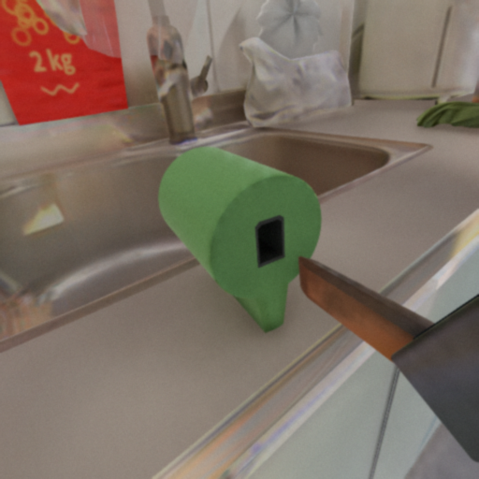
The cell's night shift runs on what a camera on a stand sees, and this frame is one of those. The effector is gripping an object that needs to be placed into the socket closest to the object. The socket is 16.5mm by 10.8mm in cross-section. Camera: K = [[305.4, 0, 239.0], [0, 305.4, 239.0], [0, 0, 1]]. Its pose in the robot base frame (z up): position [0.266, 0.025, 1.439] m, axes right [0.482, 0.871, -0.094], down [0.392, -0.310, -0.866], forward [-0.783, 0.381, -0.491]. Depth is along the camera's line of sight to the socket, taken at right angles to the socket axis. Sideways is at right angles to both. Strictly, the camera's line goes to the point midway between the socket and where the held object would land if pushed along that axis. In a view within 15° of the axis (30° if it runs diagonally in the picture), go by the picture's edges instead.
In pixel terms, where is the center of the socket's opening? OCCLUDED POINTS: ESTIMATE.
(270, 241)
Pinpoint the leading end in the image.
(299, 270)
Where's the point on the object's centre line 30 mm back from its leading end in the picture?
(370, 315)
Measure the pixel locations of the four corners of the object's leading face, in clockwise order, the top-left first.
(296, 255), (299, 253), (301, 284), (298, 285)
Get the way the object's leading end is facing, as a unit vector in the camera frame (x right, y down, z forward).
[-0.46, -0.31, 0.83]
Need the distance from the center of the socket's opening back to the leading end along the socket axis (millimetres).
18 mm
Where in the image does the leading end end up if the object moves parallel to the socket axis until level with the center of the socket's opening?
(269, 248)
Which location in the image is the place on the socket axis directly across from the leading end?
(301, 262)
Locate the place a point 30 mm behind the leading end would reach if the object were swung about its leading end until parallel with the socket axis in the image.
(371, 323)
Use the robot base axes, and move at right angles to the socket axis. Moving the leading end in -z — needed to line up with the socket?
No
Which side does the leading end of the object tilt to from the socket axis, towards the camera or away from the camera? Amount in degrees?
Away, 5 degrees
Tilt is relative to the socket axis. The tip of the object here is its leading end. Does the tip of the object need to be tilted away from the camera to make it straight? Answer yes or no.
no
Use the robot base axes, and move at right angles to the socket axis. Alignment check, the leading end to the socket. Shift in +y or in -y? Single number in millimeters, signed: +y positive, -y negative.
1
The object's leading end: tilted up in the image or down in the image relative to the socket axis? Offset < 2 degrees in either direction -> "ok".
Down
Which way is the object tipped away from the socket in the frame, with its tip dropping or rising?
dropping
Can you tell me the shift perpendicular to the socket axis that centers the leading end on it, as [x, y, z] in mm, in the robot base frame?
[0.0, 0.9, 2.7]
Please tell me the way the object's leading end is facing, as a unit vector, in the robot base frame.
[-0.99, 0.02, -0.10]
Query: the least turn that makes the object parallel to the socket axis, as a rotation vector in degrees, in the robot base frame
[0, 6, 1]
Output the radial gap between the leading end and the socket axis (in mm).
3 mm
